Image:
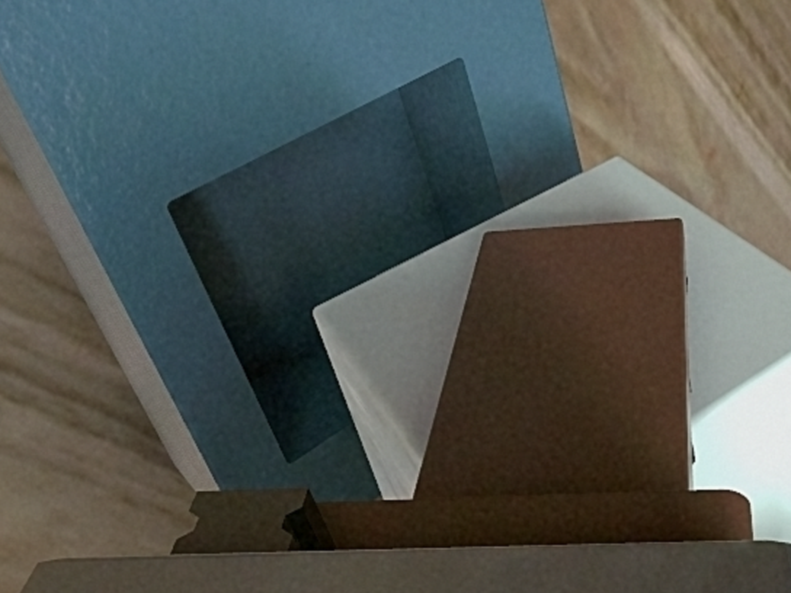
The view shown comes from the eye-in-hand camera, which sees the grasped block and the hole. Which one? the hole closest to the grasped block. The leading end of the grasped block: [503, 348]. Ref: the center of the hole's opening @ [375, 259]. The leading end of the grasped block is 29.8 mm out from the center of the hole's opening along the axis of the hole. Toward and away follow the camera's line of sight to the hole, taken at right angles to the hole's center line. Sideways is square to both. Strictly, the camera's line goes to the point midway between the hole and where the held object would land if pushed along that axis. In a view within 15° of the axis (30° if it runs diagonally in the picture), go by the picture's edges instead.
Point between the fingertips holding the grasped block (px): [611, 403]
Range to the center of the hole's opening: 18.7 cm
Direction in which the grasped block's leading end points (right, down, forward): [-0.55, -0.42, 0.72]
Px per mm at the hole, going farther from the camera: 4.6
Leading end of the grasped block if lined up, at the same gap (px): [470, 316]
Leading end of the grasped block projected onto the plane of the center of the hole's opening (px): [408, 289]

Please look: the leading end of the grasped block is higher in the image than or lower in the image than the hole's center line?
Lower

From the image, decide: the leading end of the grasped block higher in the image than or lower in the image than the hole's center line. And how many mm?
Lower, 1.5 mm

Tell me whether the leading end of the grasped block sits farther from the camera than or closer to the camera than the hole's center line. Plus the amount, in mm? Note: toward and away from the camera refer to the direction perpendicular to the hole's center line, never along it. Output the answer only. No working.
Farther, 10.0 mm

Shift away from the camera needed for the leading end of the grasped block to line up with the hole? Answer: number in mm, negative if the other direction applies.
-10.0

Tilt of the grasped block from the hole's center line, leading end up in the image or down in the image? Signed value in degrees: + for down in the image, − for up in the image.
-11
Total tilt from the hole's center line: 11 degrees
